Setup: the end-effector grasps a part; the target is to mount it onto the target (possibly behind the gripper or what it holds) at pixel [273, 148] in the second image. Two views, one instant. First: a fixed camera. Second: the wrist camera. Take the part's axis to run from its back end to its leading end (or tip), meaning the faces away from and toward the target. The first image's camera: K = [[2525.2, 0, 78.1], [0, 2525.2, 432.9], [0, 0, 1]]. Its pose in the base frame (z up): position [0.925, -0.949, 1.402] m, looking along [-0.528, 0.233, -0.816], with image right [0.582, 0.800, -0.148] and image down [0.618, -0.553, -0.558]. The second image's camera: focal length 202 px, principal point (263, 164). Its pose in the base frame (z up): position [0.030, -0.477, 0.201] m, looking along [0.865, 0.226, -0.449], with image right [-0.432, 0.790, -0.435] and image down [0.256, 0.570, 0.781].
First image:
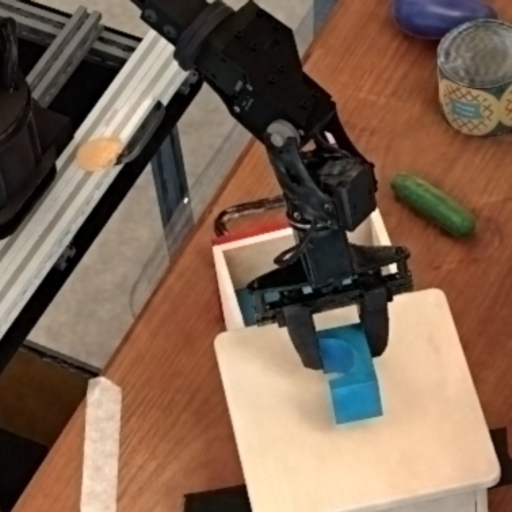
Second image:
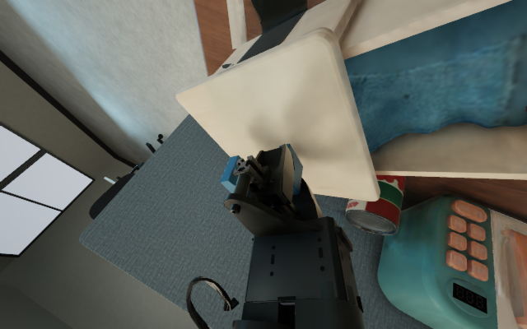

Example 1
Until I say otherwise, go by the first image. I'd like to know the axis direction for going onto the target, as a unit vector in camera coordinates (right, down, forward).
[0.15, 0.56, 0.82]
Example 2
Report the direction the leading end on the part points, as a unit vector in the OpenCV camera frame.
[0.19, 0.75, 0.63]
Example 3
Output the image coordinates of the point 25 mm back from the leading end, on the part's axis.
(347, 359)
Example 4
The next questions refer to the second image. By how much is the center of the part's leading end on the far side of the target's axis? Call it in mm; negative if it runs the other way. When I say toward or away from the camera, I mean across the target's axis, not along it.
0.8
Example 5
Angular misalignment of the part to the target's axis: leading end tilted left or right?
left
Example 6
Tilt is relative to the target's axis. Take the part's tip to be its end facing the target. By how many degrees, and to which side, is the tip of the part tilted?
10° to the left
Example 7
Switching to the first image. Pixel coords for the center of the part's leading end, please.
(351, 390)
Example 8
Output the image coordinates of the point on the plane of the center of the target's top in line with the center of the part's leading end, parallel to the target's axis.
(353, 404)
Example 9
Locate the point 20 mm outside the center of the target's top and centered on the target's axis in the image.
(351, 384)
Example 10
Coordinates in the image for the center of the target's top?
(353, 402)
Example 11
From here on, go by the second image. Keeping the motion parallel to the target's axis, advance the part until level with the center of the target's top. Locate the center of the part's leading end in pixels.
(272, 148)
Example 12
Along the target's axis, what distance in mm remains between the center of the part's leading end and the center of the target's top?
15.1 mm
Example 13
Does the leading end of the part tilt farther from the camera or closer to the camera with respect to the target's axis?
farther
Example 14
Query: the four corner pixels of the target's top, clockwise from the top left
(172, 96), (326, 30), (380, 204), (256, 186)
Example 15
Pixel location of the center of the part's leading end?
(265, 161)
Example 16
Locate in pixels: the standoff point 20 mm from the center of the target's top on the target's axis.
(264, 166)
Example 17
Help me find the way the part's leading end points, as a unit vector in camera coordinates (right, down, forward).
[0.22, -0.76, 0.61]
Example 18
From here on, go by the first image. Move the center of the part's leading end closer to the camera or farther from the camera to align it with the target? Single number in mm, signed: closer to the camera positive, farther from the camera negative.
-1.2
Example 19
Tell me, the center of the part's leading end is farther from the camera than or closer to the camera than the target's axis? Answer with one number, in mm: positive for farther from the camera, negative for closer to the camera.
-1.2
